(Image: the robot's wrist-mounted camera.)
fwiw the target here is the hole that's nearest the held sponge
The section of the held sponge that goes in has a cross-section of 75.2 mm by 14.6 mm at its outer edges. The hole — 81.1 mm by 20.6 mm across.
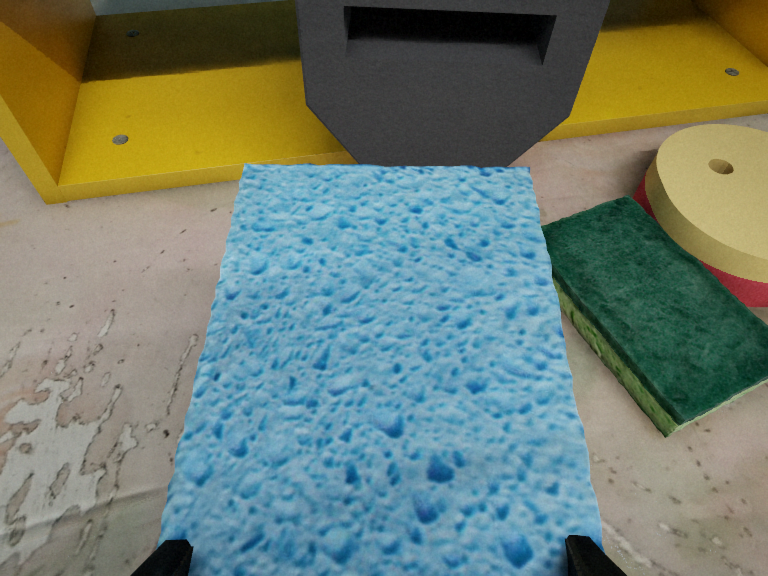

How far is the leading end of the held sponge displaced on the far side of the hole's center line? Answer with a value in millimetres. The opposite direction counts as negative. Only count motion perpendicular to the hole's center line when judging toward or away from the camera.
-11.2
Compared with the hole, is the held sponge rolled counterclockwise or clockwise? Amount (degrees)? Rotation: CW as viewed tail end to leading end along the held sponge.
Counterclockwise, 1 deg
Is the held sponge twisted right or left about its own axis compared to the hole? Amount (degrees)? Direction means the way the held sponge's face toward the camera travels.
Left, 1 deg
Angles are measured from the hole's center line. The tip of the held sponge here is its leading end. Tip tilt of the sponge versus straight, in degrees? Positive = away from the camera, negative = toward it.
-3°
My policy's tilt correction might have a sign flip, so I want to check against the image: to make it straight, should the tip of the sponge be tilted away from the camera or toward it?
The tip should be tilted away from the camera.
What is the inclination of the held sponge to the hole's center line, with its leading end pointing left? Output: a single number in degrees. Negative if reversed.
1
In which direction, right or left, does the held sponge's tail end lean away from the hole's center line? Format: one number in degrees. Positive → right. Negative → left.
1
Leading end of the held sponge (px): [386, 182]
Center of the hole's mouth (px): [446, 37]
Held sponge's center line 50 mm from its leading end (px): [383, 345]
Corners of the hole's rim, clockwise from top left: [342, 5], [557, 14], [542, 65], [344, 57]
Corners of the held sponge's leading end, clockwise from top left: [243, 161], [529, 163], [518, 201], [254, 198]
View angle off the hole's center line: 28 deg
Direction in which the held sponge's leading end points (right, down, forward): [0.01, -0.83, 0.56]
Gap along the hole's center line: 95.7 mm
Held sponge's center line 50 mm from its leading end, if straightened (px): [378, 339]
